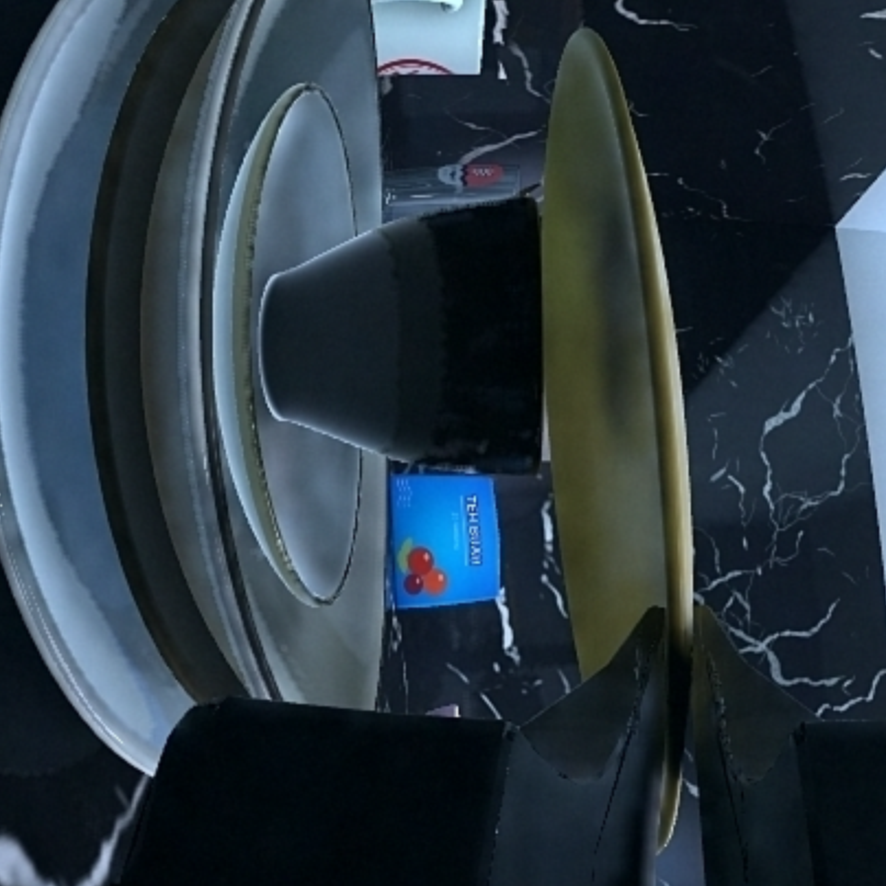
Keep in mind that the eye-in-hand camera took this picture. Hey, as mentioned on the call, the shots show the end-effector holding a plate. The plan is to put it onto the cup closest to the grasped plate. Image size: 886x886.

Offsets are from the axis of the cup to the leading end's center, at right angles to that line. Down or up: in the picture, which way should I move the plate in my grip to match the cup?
up

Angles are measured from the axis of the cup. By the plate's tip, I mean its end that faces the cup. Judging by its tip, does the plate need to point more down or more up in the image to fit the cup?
up

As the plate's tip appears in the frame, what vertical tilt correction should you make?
Tip tilted up

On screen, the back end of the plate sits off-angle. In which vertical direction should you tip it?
Down
